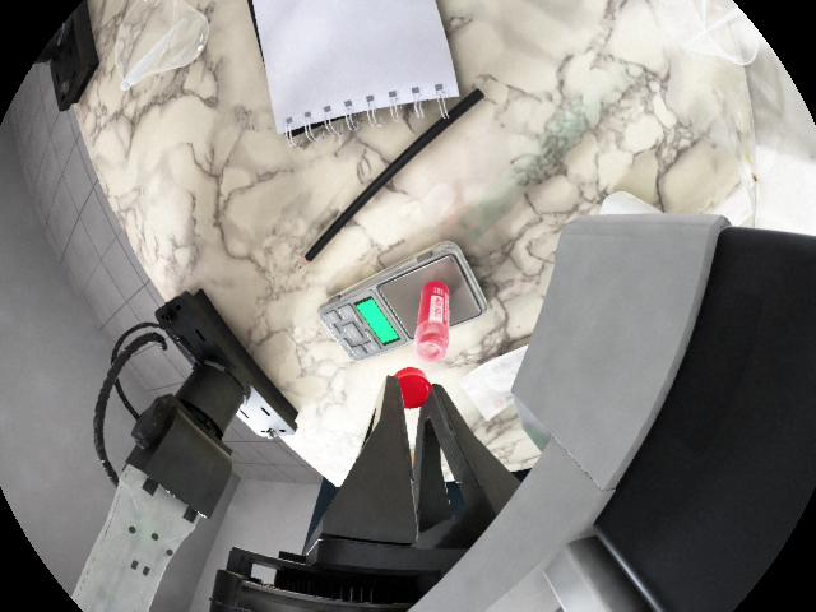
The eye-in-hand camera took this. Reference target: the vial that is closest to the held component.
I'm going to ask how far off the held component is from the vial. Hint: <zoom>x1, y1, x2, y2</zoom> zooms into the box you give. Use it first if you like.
<zoom>350, 290, 480, 420</zoom>
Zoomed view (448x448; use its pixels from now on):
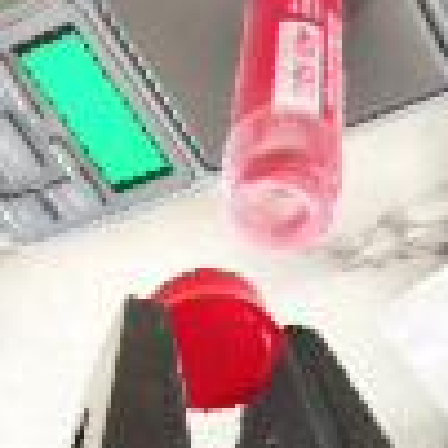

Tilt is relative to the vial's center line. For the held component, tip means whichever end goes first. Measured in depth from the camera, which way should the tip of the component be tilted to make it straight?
Toward the camera

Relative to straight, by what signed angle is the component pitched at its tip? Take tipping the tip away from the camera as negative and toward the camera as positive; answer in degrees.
-14°

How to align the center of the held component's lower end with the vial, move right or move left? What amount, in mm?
9 mm right

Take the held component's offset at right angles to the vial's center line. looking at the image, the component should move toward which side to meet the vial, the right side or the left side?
the right side
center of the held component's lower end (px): x=204, y=317
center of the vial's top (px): x=279, y=216
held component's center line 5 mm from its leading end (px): x=208, y=339
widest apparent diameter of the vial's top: 106 px
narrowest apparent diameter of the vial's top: 78 px
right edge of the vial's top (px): x=332, y=221
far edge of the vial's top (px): x=274, y=254
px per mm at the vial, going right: 6.8
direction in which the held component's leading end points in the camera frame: [-0.09, -0.34, 0.94]
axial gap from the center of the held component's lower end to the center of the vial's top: 23 mm
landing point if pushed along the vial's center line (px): x=221, y=202
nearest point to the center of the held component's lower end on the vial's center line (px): x=270, y=332
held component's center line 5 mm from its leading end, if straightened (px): x=200, y=346
